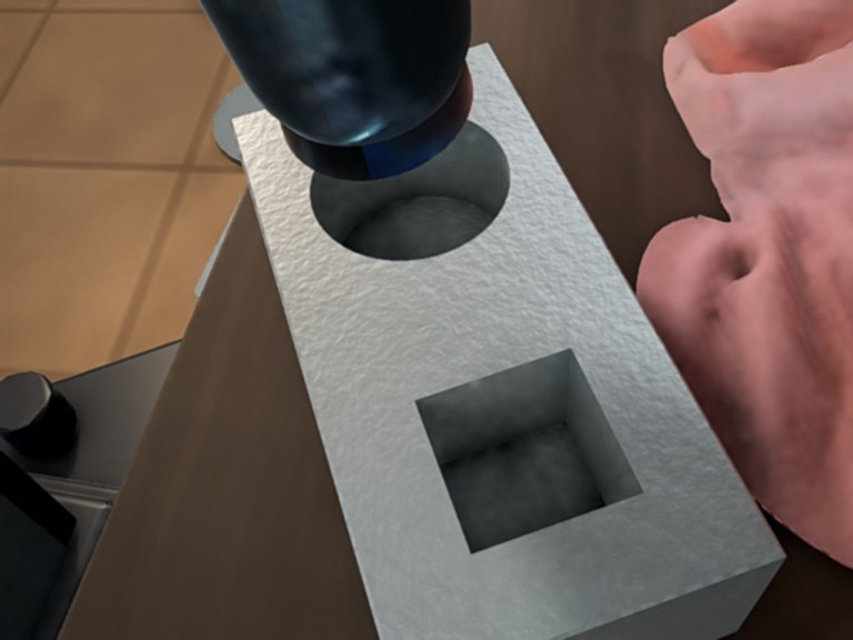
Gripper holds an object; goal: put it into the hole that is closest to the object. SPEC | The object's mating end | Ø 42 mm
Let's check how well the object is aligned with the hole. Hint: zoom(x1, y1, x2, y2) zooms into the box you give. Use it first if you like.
zoom(250, 0, 670, 420)
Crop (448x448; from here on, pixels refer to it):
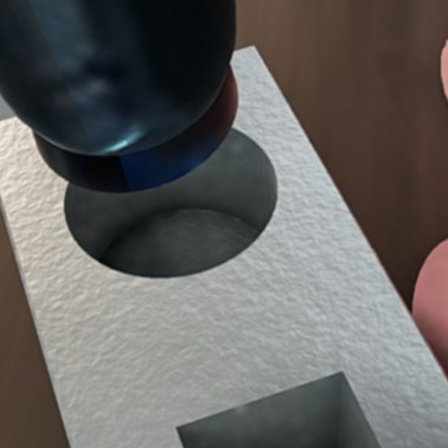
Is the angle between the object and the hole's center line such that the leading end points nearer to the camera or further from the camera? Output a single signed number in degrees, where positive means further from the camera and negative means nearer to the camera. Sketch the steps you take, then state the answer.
Leading end at (135, 112)
20 mm back along its center line: (108, 28)
If it were straight, that would be at (117, 19)
The difference has a component of 6.1 px nearer to the camera
At about 3.95 px/mm, that's 6.1 / 3.95 = 1.5 mm
Its top leans asin(1.5 / 20) = 4° that way, so its leading end points further from the camera
Final answer: 4
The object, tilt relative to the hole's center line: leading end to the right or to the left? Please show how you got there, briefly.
Leading end at (135, 112)
20 mm back along its center line: (108, 28)
If it were straight, that would be at (117, 19)
The difference has a component of 10.7 px to the left
At about 6.22 px/mm, that's 10.7 / 6.22 = 1.7 mm
Its top leans asin(1.7 / 20) = 5° that way, so its leading end points to the right
Final answer: right
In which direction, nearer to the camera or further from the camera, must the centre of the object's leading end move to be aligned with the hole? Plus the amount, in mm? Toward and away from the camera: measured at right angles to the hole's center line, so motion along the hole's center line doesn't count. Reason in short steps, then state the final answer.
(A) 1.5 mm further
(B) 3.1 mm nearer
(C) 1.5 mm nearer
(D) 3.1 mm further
Leading end at (135, 112), hole at (170, 192)
Gap along the axis ≈ 23.5 mm
Pushed straight in, it lands at (152, 201)
Its miss has a component of 5.5 px nearer to the camera
Scale that way ≈ 3.72 px/mm
Offset = 5.5 / 3.72 = 1.5 mm
Final answer: A
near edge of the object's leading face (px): (150, 193)
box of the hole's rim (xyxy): [64, 117, 278, 278]
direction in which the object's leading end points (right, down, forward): [0.17, 0.47, 0.86]
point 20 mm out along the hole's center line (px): (157, 117)
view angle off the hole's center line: 43 degrees
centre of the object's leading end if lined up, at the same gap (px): (155, 103)
